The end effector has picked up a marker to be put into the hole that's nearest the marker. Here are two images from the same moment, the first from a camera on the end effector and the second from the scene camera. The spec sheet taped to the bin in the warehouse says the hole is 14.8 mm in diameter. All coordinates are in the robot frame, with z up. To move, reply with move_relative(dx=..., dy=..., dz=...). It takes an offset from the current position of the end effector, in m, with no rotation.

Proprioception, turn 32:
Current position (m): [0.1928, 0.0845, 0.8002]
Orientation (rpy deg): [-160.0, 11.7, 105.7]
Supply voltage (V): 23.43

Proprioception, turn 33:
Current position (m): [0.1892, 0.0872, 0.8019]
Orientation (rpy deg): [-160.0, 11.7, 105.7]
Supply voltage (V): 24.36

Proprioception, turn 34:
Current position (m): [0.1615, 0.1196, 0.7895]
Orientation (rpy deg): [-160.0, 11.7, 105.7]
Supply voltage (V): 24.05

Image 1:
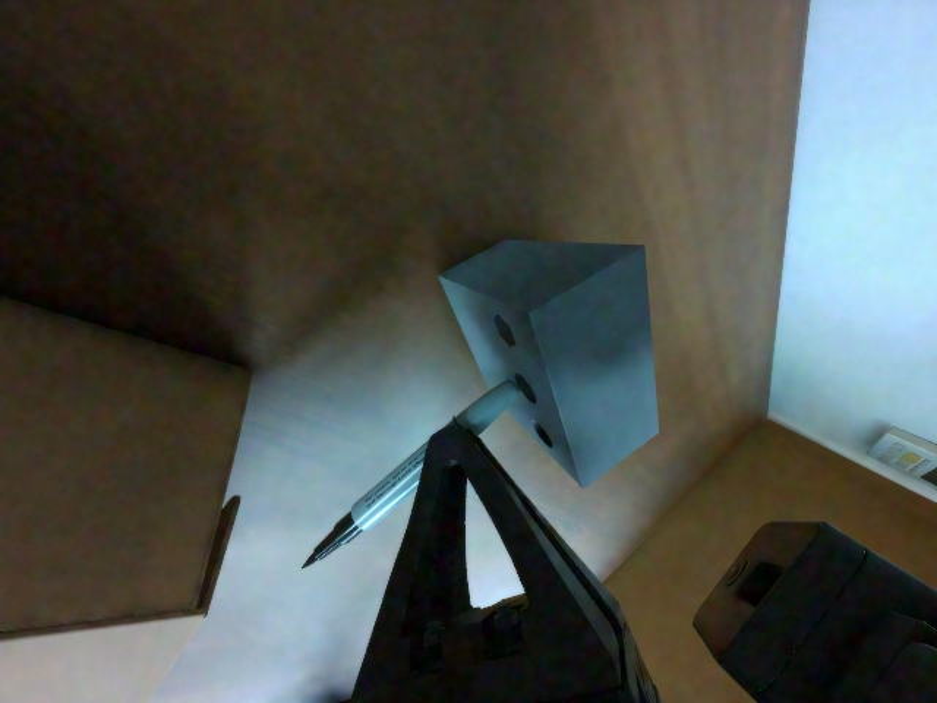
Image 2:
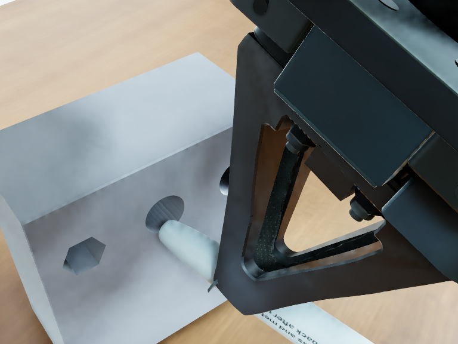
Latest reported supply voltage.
24.05 V
